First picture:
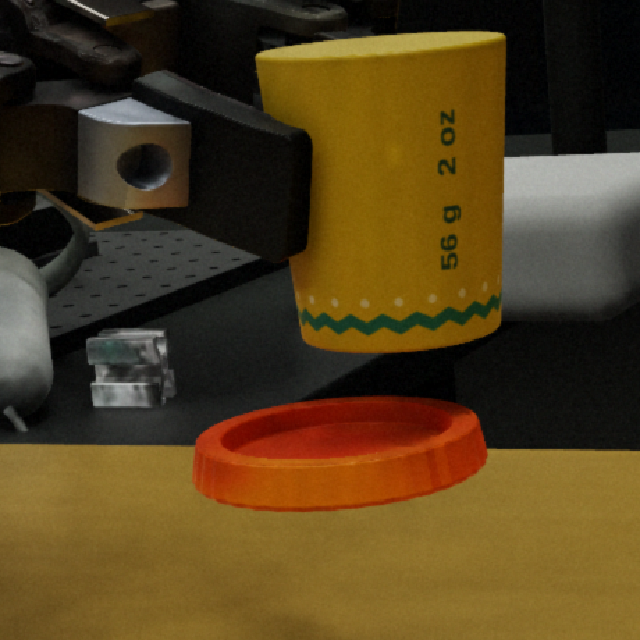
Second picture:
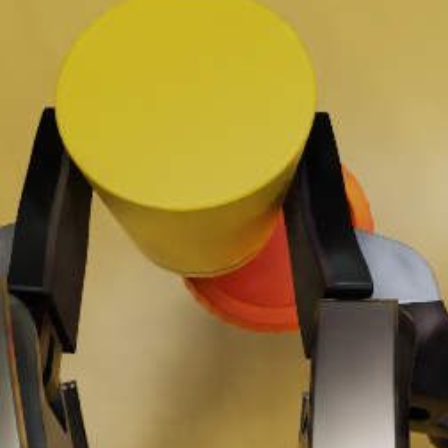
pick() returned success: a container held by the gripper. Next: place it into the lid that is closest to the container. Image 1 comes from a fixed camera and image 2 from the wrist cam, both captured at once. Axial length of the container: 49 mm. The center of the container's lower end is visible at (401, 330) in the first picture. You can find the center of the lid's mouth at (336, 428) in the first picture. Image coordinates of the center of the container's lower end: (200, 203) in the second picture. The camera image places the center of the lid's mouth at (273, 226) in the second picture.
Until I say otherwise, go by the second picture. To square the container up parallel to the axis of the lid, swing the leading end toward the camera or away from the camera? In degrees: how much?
away, 1°
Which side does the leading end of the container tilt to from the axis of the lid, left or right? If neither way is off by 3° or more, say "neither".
neither
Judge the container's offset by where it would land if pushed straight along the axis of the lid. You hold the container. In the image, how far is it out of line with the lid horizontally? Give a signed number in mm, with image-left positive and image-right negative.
+16 mm
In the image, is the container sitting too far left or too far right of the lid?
Left
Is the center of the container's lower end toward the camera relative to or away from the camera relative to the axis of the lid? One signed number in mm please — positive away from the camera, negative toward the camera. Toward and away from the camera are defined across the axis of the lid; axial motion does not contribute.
+2
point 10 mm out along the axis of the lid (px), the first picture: (331, 370)
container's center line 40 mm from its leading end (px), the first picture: (384, 98)
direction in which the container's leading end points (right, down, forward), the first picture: [0.08, 0.97, 0.25]
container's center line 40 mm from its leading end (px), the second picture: (187, 113)
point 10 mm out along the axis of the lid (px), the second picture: (275, 212)
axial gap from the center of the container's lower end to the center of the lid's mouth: 14 mm
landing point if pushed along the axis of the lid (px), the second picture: (204, 223)
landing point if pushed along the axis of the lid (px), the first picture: (407, 407)
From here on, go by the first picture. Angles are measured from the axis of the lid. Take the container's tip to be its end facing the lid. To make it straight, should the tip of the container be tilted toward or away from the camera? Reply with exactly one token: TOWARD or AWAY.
TOWARD
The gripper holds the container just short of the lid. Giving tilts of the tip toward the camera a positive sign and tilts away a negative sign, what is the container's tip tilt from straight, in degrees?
-2°
